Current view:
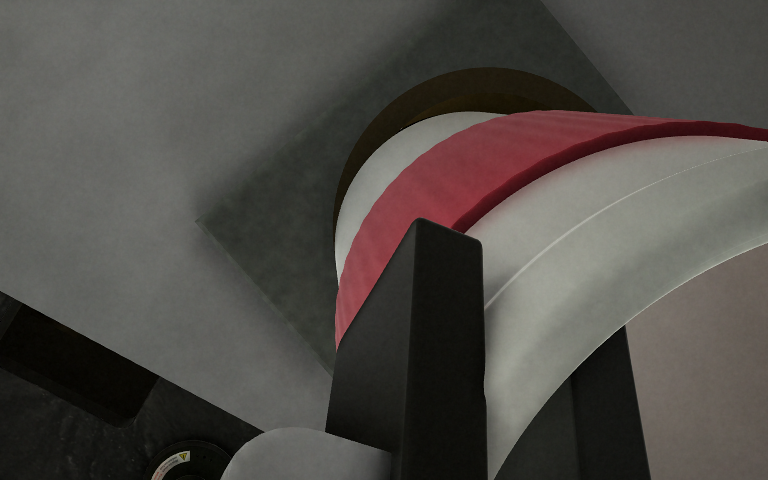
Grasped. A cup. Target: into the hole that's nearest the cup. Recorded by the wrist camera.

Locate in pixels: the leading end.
(465, 242)
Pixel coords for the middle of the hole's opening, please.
(494, 229)
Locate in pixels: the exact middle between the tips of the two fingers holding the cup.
(471, 320)
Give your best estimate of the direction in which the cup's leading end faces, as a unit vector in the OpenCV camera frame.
[-0.14, -0.22, 0.96]
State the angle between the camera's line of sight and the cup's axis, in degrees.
19 degrees
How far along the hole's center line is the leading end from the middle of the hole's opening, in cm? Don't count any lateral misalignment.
1.46 cm
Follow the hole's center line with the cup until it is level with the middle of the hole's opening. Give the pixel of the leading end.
(451, 243)
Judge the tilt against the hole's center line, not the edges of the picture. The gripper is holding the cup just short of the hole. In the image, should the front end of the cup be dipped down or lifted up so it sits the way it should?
down
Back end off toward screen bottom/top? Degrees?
Toward screen bottom, 14°
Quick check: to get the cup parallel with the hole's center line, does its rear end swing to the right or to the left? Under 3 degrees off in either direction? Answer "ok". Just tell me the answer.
ok
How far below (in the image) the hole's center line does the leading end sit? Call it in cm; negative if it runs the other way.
+0.41
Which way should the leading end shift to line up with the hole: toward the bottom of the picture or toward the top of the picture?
up
